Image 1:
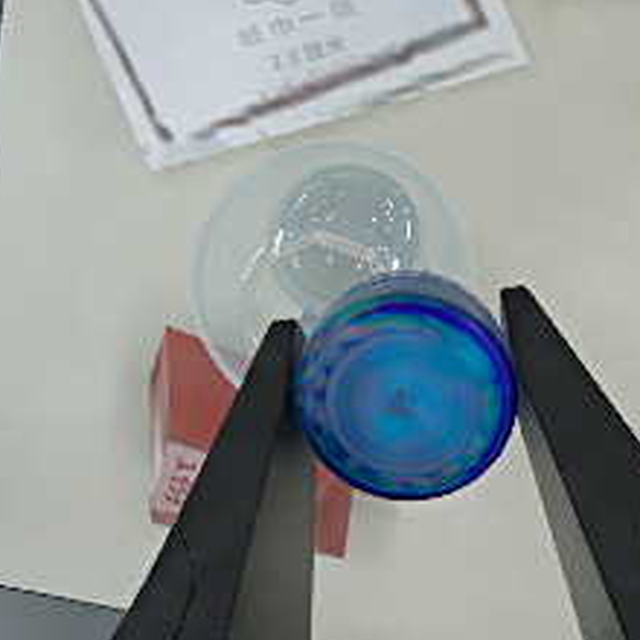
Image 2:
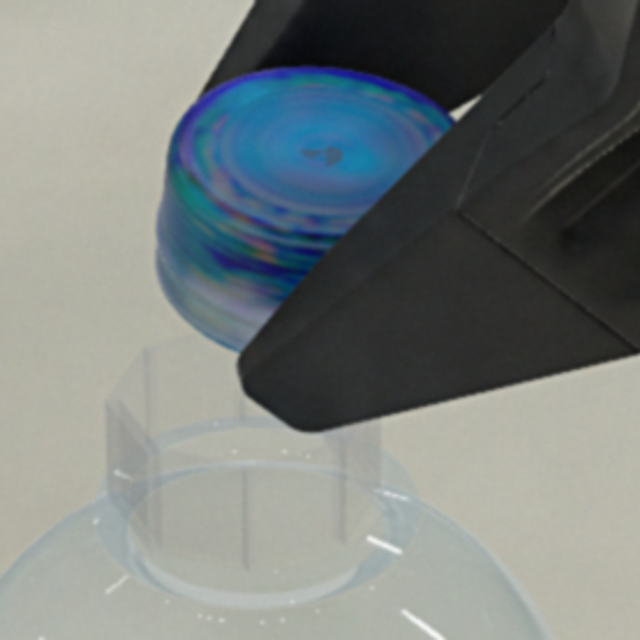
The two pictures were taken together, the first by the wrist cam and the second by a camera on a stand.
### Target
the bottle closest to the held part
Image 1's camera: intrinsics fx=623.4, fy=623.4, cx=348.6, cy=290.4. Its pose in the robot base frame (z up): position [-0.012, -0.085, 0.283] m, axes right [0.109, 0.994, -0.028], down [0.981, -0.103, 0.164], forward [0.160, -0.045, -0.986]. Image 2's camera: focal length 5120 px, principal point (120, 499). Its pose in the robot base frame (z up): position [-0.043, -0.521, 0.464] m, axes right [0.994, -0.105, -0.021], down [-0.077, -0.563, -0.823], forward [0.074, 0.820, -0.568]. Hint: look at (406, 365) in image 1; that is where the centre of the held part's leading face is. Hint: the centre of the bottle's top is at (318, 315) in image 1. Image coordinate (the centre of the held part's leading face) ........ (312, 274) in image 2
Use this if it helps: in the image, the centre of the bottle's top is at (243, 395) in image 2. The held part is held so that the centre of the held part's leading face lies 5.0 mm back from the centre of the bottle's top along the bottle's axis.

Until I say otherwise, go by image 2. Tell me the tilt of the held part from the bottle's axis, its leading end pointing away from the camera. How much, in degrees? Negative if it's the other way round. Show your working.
Leading end at (312, 274)
10 mm back along its center line: (320, 195)
If it were straight, that would be at (312, 190)
The difference has a component of 4.7 px towards the camera
At about 5.14 px/mm, that's 4.7 / 5.14 = 0.9 mm
Its tail end leans asin(0.9 / 10) = 5° that way, so its leading end points away from the camera
So: 5
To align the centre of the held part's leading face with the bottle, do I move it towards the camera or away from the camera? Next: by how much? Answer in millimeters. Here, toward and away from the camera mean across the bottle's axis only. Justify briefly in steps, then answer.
Image 2: leading end at (312, 274), bottle at (243, 395)
Image 1: leading end at (406, 365), bottle at (318, 315)
Let g be the gap along the axis, d the offset away from image 2's camera, and s the offset to the right in image 2
s ≈ 7.0 mm
In image 2 it looks 12.3 mm out along the axis: 0.83 g + 0.55 d = 12.3
In image 1 it looks 16.4 mm across the axis (right is positive): 0.94 d + 0.34 s = 16.4
Solving: g = 4.9 mm, d = 14.9 mm
So: towards, 14.9 mm
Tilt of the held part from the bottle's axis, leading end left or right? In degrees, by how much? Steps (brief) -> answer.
Leading end at (312, 274)
10 mm back along its center line: (320, 195)
If it were straight, that would be at (312, 190)
The difference has a component of 8.5 px right
At about 9.91 px/mm, that's 8.5 / 9.91 = 0.9 mm
Its tail end leans asin(0.9 / 10) = 5° that way, so its leading end points left
So: left, 5°
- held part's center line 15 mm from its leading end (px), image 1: (403, 404)
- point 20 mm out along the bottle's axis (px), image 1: (307, 344)
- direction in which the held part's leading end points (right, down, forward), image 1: [0.12, -0.25, 0.96]
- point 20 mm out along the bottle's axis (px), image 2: (241, 225)
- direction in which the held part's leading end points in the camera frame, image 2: [-0.06, 0.77, 0.64]
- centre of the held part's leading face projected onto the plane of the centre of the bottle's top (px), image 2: (312, 315)
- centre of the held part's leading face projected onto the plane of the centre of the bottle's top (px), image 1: (404, 357)
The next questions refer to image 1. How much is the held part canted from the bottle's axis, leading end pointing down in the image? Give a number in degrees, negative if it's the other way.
-5
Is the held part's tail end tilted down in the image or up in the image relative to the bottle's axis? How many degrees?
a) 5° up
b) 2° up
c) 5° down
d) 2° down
c
